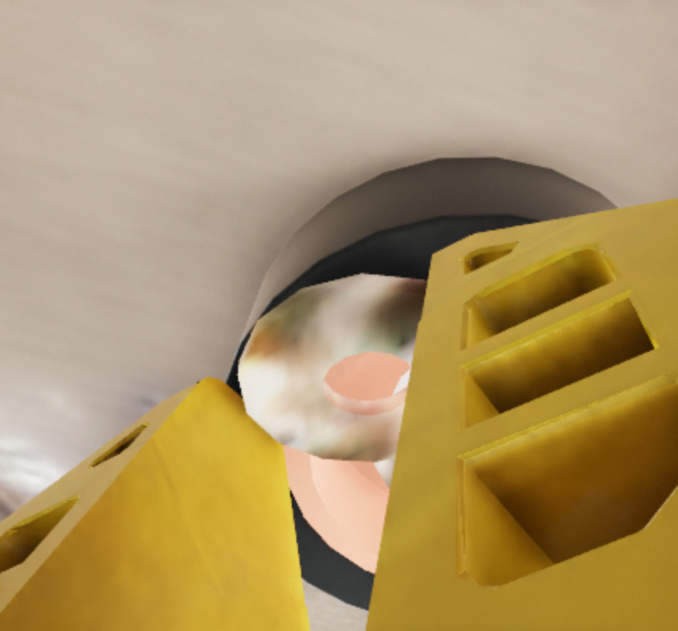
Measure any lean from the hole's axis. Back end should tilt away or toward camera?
toward

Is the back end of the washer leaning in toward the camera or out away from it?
away

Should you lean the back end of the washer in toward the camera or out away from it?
toward

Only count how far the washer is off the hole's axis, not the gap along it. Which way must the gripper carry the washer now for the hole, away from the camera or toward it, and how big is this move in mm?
Away from the camera, 18.3 mm.

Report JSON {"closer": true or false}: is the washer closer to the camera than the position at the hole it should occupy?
{"closer": true}

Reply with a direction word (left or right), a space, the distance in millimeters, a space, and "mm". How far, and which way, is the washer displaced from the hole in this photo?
left 12.3 mm

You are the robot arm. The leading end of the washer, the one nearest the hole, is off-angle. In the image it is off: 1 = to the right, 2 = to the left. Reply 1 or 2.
2

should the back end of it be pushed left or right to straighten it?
left

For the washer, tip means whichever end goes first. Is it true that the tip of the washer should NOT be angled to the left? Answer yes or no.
yes
